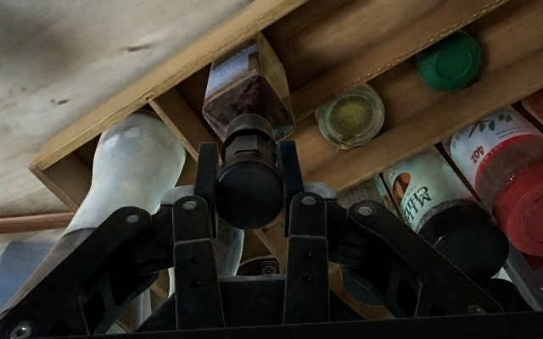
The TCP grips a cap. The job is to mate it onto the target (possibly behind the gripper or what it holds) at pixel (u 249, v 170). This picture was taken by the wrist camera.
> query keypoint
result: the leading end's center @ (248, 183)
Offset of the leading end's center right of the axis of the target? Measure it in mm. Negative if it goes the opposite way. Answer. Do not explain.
-0.3
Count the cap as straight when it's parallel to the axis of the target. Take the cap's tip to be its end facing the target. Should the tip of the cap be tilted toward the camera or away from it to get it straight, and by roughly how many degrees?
Toward the camera, 15.6°
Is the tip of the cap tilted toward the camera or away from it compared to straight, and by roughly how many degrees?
Away from the camera, 15.6°
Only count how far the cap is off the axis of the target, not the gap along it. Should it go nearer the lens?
No
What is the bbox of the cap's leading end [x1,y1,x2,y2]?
[216, 151, 281, 214]
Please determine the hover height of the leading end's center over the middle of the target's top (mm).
14.8
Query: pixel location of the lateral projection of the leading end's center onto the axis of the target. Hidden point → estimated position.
(249, 188)
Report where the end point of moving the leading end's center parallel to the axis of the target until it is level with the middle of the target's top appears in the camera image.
(248, 165)
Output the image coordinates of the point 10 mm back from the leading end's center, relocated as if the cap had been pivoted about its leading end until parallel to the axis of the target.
(248, 196)
